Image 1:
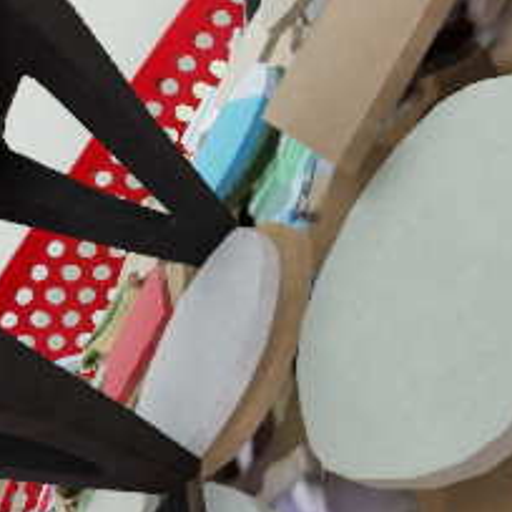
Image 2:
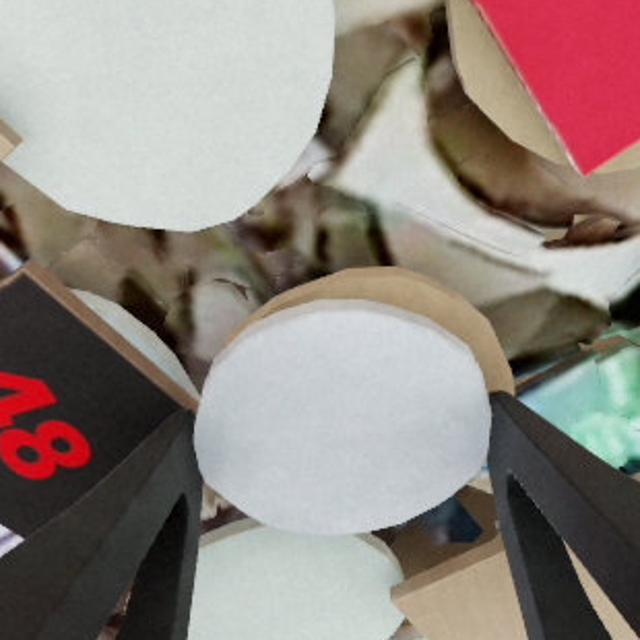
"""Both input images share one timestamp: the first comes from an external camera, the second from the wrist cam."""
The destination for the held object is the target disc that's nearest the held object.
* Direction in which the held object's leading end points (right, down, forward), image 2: [-0.05, -0.52, 0.85]

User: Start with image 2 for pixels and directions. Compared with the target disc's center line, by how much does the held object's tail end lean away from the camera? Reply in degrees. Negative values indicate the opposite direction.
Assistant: 0
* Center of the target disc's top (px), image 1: (218, 344)
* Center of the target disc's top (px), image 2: (359, 414)

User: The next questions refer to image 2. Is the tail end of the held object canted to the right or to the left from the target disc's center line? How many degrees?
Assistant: 0°
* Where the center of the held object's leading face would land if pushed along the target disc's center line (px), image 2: (342, 418)
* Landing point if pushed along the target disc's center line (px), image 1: (217, 356)
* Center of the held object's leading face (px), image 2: (343, 425)
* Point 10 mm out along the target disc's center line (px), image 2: (364, 451)
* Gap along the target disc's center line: 2.2 mm

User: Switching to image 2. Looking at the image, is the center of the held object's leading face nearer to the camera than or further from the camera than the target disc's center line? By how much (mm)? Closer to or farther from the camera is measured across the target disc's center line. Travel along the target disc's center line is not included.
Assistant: 0.5 mm further

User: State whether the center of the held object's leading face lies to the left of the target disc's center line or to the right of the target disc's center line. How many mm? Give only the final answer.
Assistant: 3.3 mm left

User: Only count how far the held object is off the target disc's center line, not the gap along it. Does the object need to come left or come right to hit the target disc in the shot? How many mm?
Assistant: Right, 3.3 mm
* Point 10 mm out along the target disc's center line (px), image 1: (176, 324)
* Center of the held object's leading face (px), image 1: (208, 351)
